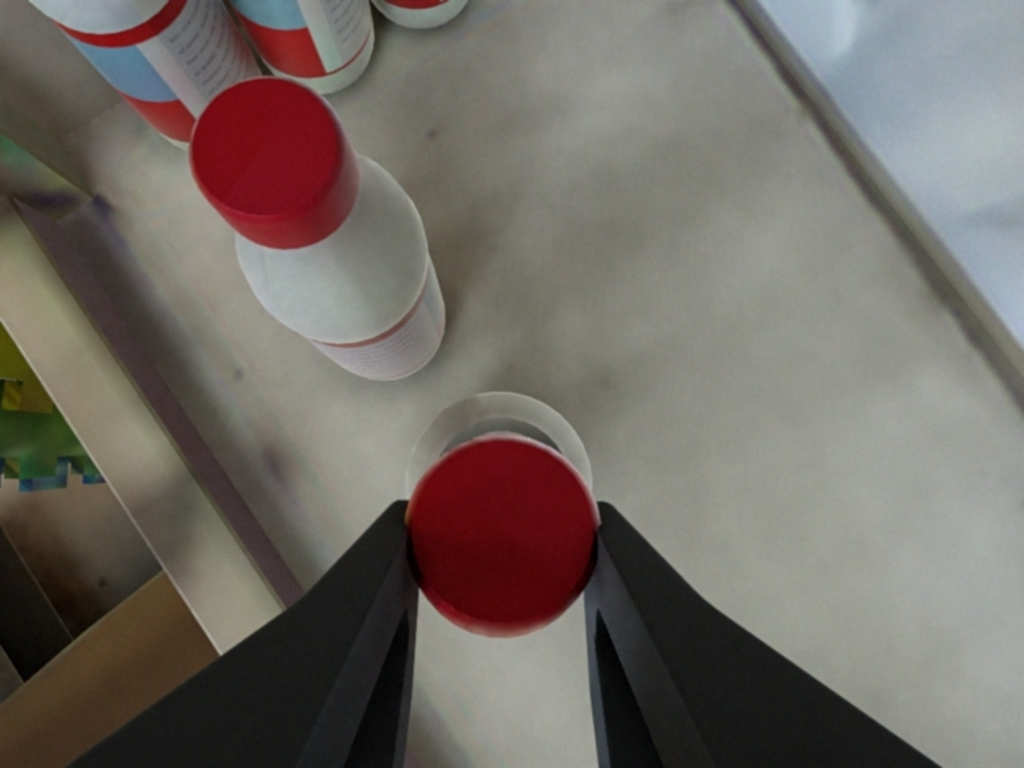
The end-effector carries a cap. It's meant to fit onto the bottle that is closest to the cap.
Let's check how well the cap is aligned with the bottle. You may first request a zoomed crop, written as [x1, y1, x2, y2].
[390, 240, 870, 720]
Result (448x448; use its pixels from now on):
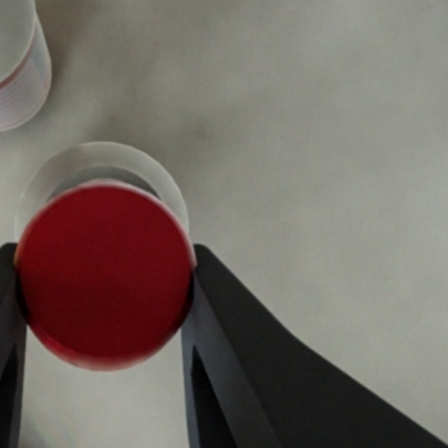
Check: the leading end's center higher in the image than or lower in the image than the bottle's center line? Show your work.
Leading end at [104, 283], bottle at [104, 231]
Gap along the axis ≈ 9.5 mm
Pushed straight on, it lands at [103, 278]
Its miss has a component of 47.6 px down in the image
Scale that way ≈ 6.26 px/mm
Offset = 47.6 / 6.26 = 7.6 mm
Final answer: Lower
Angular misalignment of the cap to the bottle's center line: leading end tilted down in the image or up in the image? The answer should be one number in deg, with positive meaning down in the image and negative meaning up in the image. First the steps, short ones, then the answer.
Leading end at [104, 283]
10 mm back along its center line: [105, 274]
If it were straight, that would be at [105, 289]
The difference has a component of 15.2 px up in the image
At about 7.45 px/mm, that's 15.2 / 7.45 = 2.0 mm
Its tail end leans asin(2.0 / 10) = 12° that way, so its leading end points down in the image
Final answer: 12
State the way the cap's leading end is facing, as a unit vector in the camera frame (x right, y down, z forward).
[-0.02, 0.31, 0.95]
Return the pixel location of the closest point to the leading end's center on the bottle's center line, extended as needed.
[104, 231]
